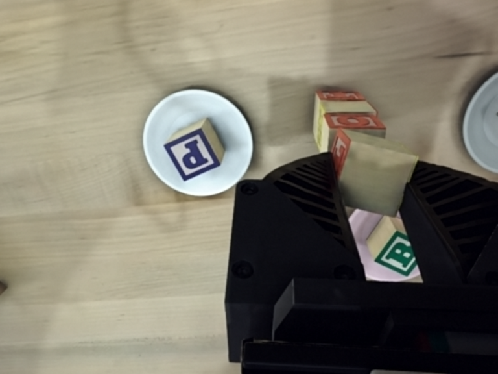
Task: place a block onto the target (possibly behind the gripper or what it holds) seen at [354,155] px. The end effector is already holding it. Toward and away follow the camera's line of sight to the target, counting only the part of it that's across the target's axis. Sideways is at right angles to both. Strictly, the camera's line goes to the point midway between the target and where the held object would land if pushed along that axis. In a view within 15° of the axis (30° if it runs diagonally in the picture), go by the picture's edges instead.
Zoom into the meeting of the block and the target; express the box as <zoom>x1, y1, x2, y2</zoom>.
<zoom>290, 80, 410, 200</zoom>
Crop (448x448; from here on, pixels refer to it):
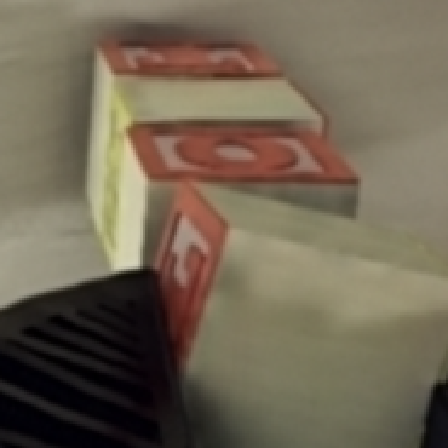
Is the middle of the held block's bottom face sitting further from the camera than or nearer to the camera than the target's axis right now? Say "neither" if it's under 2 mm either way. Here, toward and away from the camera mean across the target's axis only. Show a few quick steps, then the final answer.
Leading end at x=258, y=309, target at x=242, y=281
Gap along the axis ≈ 11.8 mm
Pushed straight on, it lands at x=243, y=280
Its miss has a component of 0.3 px nearer to the camera
Scale that way ≈ 6.66 px/mm
Offset = 0.3 / 6.66 = 0.0 mm
Final answer: neither
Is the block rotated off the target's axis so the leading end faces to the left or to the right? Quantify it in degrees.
3° left
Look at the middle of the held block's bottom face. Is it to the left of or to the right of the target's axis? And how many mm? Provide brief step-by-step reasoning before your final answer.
Leading end at x=258, y=309, target at x=242, y=281
Gap along the axis ≈ 11.8 mm
Pushed straight on, it lands at x=243, y=280
Its miss has a component of 1.0 px to the right
Scale that way ≈ 7.39 px/mm
Offset = 1.0 / 7.39 = 0.1 mm
Final answer: 0.1 mm right
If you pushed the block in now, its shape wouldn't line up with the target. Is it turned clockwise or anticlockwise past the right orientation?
It's turned clockwise past it.
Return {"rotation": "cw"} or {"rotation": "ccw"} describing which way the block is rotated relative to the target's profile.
{"rotation": "cw"}
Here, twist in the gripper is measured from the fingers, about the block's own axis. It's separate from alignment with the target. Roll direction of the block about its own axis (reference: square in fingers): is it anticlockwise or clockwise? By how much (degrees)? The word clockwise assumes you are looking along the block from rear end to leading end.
12° clockwise
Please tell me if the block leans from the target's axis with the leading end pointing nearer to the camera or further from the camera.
Further
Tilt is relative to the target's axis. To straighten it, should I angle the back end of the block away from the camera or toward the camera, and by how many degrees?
Away from the camera, 4 degrees
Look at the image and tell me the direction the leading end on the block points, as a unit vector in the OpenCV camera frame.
[0.04, -0.31, 0.95]
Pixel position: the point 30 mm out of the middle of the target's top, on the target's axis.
x=285, y=360
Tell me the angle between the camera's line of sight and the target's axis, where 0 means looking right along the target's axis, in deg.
22
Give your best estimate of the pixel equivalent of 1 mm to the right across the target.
7.4
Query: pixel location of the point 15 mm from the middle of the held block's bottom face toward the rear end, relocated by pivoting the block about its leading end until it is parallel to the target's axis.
x=281, y=350
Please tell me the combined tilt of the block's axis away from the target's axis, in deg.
5
